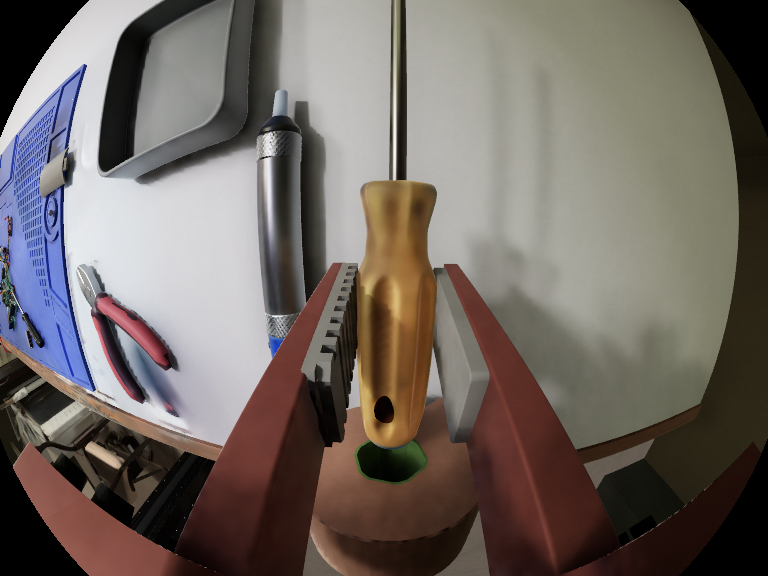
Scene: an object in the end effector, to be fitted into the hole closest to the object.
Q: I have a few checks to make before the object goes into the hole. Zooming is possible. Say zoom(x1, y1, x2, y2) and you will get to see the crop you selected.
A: zoom(220, 190, 600, 570)
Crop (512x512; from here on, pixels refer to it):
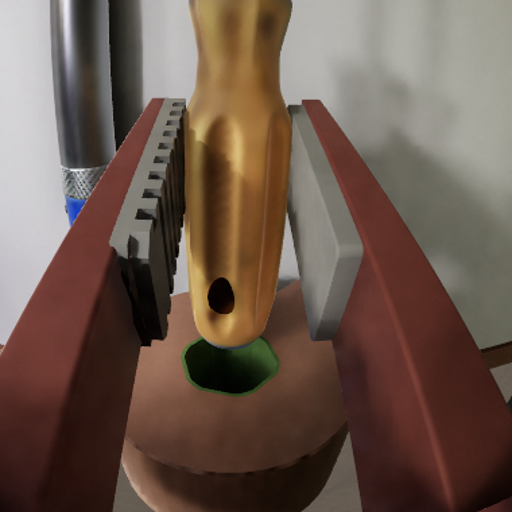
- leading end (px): (230, 334)
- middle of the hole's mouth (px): (229, 360)
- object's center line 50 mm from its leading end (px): (236, 137)
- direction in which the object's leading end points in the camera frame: [-0.01, 0.97, 0.26]
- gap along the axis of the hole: 3.6 mm
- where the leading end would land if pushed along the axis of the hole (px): (230, 344)
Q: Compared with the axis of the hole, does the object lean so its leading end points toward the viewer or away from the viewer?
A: away
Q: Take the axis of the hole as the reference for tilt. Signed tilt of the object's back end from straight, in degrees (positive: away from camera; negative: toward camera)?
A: -2.7°
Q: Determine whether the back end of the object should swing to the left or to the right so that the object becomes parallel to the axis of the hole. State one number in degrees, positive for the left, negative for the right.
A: 1.1
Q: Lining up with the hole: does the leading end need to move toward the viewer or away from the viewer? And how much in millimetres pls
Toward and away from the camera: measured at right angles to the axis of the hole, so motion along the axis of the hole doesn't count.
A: toward, 5.8 mm
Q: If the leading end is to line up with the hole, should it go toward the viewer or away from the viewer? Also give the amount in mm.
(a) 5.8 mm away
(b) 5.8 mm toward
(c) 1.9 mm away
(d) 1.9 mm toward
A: b
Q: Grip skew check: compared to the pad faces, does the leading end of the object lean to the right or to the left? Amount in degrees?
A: left, 0.6°
